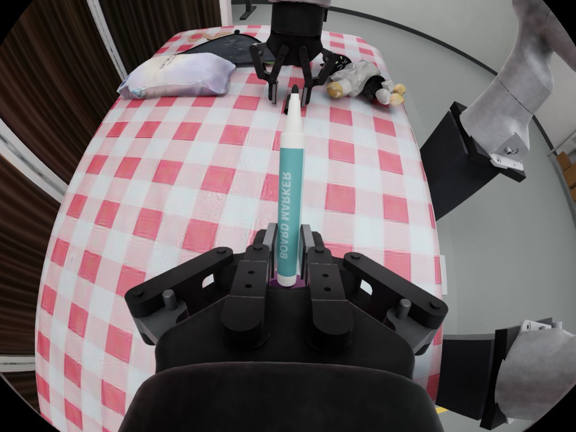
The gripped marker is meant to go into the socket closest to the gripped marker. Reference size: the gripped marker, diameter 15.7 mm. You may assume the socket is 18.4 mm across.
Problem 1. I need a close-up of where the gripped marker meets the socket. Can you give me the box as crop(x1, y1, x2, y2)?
crop(200, 210, 320, 330)
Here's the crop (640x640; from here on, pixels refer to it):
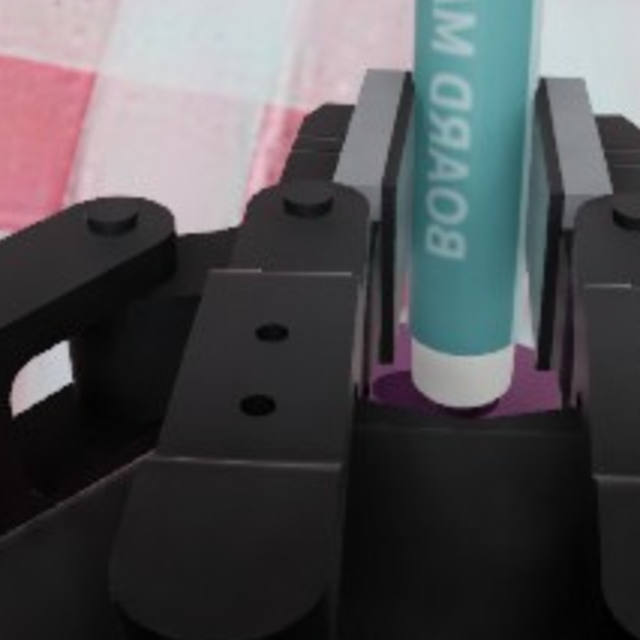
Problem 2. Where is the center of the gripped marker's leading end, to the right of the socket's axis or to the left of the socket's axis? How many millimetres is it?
right, 3.5 mm
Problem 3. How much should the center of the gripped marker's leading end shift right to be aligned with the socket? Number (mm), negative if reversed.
-3.5
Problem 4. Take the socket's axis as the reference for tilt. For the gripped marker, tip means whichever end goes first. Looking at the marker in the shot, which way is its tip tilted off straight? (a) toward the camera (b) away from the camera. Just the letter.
b
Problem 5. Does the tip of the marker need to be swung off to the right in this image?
No.
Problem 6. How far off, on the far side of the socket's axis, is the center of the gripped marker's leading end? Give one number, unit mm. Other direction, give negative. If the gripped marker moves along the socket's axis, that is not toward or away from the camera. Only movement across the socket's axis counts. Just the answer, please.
-2.6
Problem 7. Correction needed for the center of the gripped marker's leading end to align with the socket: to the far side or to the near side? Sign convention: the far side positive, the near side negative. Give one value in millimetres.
+2.6
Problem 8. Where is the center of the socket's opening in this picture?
[435, 394]
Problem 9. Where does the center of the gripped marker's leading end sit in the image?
[461, 382]
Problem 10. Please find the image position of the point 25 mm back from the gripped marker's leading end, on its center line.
[468, 228]
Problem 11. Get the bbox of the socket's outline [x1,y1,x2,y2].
[371, 370, 498, 420]
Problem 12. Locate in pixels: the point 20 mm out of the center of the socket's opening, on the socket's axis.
[451, 263]
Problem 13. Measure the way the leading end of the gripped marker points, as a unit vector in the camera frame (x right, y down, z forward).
[-0.04, 0.94, 0.33]
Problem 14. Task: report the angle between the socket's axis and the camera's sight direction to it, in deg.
68°
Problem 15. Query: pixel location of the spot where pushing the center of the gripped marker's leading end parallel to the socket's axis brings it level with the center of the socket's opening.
[458, 403]
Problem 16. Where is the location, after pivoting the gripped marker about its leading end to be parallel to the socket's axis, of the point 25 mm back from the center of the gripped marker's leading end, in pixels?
[483, 213]
